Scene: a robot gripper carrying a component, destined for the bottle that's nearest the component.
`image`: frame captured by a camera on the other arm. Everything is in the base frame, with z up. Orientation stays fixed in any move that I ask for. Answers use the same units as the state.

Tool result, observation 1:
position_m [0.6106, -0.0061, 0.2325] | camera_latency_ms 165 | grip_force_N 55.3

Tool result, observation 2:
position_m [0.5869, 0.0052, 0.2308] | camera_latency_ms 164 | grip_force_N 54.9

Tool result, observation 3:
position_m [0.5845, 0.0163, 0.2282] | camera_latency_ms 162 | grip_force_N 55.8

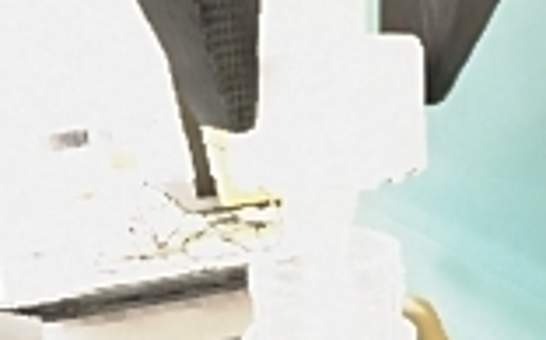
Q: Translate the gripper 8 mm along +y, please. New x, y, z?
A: [0.5845, 0.0243, 0.2282]

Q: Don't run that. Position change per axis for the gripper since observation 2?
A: [-0.0024, 0.0111, -0.0026]
